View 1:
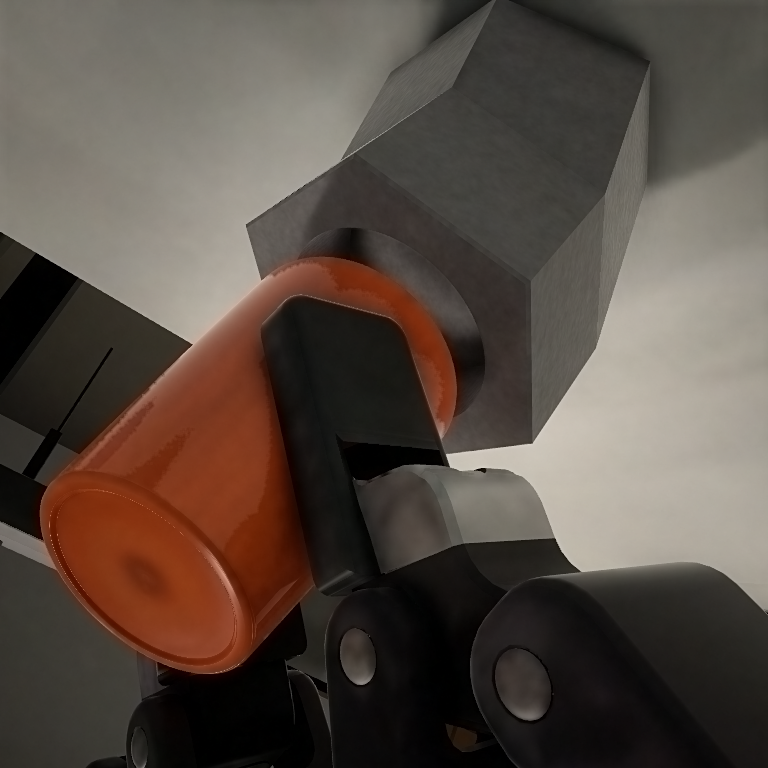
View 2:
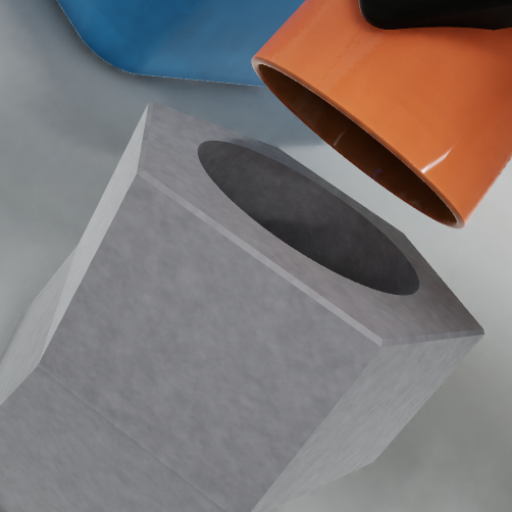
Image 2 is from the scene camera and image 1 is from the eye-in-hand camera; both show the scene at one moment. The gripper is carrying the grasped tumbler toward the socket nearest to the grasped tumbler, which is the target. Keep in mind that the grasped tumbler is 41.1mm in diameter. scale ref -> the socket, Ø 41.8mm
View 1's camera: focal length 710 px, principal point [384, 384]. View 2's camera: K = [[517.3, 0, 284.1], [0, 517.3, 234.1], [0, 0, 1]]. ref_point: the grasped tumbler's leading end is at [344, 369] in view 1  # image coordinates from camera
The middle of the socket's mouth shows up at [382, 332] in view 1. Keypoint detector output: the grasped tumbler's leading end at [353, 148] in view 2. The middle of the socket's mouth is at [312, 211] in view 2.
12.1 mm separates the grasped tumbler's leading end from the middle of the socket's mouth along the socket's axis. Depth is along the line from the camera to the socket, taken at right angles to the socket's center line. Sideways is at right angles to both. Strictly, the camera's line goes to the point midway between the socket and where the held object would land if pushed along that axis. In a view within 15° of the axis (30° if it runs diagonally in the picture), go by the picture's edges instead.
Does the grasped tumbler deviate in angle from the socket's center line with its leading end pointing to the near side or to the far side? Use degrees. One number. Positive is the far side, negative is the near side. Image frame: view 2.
-13

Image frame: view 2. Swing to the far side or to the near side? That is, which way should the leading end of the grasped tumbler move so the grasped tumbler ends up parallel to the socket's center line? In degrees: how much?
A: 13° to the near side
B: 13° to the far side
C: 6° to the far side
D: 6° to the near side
B

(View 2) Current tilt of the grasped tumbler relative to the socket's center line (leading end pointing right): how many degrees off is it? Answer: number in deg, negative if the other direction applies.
-5

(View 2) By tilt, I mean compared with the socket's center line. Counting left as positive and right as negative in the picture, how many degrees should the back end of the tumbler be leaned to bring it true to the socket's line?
5°
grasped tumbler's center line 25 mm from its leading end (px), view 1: [267, 449]
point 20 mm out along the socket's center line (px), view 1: [316, 397]
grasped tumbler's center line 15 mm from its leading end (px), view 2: [414, 71]
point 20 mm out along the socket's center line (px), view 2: [382, 104]
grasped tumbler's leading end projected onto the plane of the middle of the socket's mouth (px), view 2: [312, 210]
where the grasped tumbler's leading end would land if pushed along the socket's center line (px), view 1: [382, 331]
